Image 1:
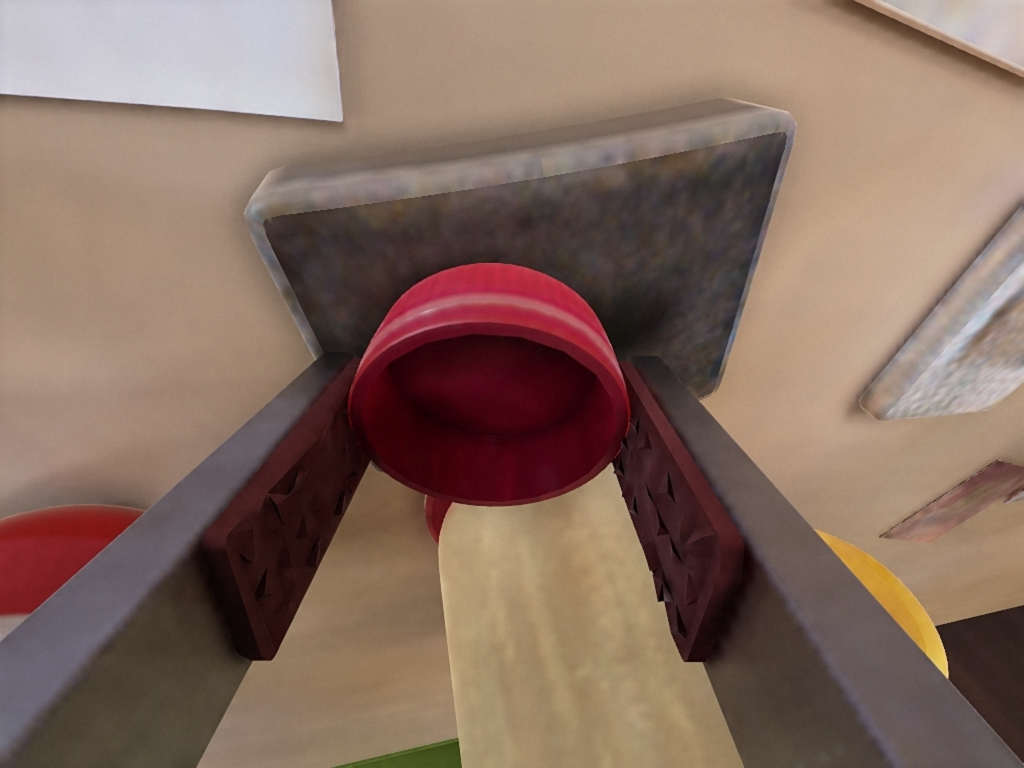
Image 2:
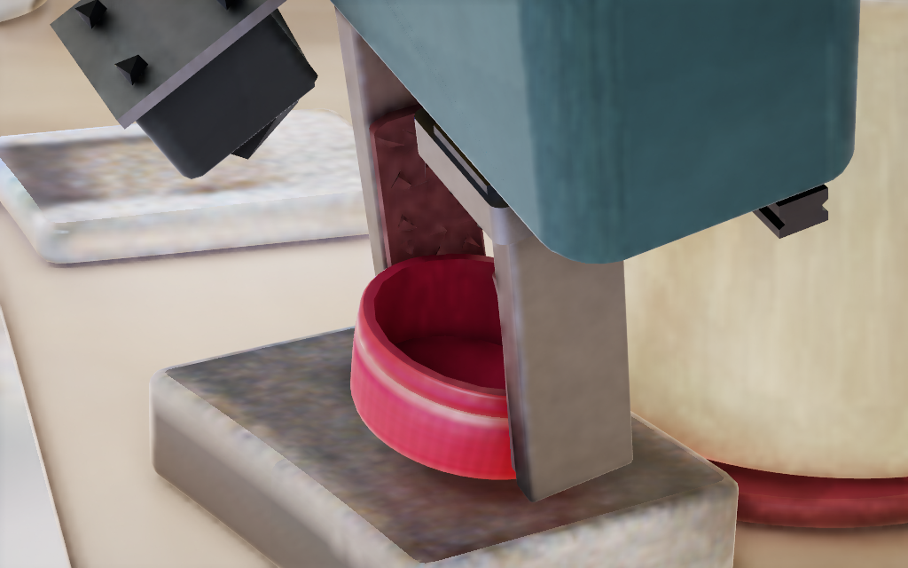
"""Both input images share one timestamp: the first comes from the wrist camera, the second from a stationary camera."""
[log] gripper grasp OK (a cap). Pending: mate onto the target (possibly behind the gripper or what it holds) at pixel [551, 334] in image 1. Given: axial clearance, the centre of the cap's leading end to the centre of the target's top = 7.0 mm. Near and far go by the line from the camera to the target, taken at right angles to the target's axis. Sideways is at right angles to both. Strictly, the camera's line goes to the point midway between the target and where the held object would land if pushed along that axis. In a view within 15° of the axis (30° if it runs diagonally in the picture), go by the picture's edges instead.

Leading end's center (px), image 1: [494, 359]
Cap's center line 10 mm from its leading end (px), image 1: [491, 399]
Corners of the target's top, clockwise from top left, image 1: [234, 207], [810, 111], [718, 401], [377, 484]
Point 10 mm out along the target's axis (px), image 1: [567, 364]
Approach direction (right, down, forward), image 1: [-0.23, -0.63, 0.74]
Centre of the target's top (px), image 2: [437, 420]
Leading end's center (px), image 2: [469, 411]
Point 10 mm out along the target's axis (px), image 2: [439, 364]
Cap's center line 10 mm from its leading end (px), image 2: [480, 360]
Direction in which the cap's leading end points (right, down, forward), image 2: [-0.18, 0.84, 0.52]
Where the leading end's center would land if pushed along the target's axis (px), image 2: [467, 451]
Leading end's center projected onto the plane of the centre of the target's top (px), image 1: [486, 337]

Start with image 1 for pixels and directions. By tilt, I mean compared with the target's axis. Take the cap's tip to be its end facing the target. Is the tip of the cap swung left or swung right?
It's swung right.

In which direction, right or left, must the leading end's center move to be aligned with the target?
Right

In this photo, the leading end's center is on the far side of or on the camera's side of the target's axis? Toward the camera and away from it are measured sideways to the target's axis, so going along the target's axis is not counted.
Camera's side

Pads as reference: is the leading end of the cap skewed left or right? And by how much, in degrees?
0°
